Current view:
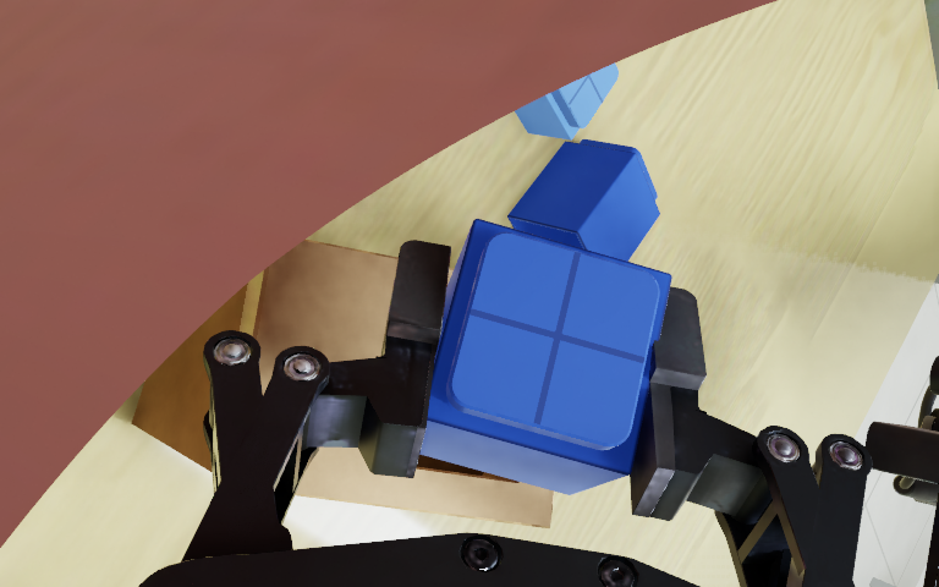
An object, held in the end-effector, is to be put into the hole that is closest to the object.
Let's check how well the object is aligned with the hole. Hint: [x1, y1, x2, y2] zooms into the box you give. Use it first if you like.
[250, 157, 680, 587]
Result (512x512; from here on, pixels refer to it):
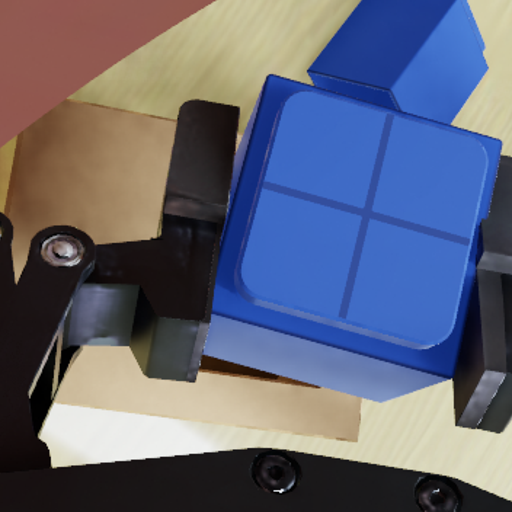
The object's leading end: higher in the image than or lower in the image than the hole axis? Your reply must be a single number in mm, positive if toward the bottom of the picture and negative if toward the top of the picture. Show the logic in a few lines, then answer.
Leading end at (308, 275), hole at (247, 282)
Gap along the axis ≈ 33.6 mm
Pushed straight in, it lands at (247, 279)
Its miss has a component of 3.3 px toward the top of the picture
Scale that way ≈ 5.61 px/mm
Offset = 3.3 / 5.61 = 0.6 mm
Answer: -0.6
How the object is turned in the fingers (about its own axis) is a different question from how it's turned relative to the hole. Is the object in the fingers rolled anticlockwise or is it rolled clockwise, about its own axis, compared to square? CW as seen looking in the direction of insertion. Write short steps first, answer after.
Across its leading end, its midline runs from (209, 247) to (407, 303)
Square in the fingers, that would run from (206, 258) to (409, 292)
So it's rolled about 6° clockwise
Answer: Clockwise
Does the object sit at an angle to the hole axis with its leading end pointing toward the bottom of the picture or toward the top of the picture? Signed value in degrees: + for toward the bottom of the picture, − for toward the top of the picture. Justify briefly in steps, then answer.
Leading end at (308, 275)
30 mm back along its center line: (345, 236)
If it were straight, that would be at (384, 271)
The difference has a component of 37.2 px toward the top of the picture
At about 7.74 px/mm, that's 37.2 / 7.74 = 4.8 mm
Its back end leans asin(4.8 / 30) = 9° that way, so its leading end points toward the bottom of the picture
Answer: 9
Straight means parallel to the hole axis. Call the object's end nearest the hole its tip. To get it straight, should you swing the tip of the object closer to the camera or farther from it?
closer
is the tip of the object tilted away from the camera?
yes
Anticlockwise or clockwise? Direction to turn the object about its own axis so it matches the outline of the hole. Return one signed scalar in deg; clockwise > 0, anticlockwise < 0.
-8
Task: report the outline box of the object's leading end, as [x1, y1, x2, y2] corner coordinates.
[181, 152, 428, 404]
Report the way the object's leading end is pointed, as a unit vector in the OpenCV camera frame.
[-0.12, 0.26, 0.96]
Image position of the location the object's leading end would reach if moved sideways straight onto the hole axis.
(309, 279)
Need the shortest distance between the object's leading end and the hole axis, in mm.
0.6 mm
